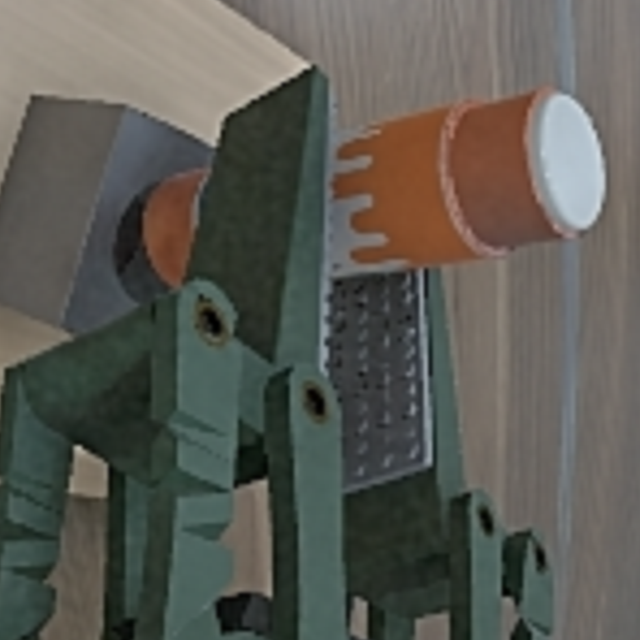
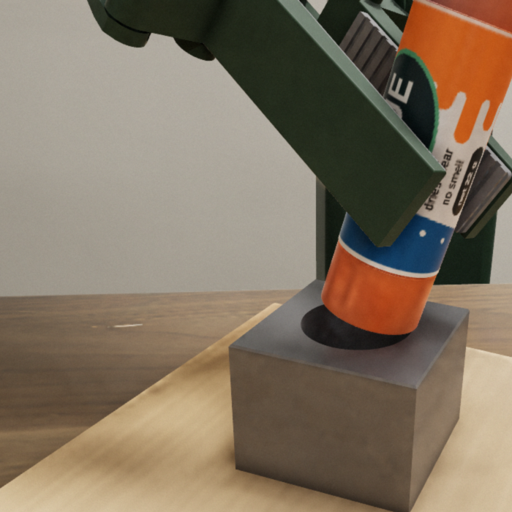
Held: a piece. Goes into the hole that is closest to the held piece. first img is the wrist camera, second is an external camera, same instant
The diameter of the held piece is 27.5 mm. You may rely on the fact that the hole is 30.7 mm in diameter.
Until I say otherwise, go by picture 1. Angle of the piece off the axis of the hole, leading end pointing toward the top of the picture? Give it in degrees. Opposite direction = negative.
-15

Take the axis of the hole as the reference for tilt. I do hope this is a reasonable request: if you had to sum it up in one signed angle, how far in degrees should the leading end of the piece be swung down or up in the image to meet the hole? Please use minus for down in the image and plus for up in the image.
+15°

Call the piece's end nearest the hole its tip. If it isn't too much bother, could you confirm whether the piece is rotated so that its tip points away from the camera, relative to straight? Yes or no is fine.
Yes

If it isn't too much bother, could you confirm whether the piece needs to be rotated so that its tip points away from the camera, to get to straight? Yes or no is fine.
No
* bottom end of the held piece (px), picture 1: (190, 233)
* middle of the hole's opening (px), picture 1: (166, 245)
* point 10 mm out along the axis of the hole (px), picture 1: (196, 252)
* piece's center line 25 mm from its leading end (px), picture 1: (269, 219)
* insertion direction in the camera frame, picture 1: [-0.77, -0.06, 0.64]
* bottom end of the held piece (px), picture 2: (369, 309)
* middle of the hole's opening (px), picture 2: (357, 323)
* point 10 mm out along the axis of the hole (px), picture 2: (358, 290)
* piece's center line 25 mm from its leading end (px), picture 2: (399, 225)
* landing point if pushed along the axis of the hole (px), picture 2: (369, 327)
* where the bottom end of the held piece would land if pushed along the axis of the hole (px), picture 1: (174, 229)

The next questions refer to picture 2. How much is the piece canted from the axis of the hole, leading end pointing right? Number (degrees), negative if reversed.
-16

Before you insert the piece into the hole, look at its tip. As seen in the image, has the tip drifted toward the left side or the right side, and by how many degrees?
The left side, 16 degrees
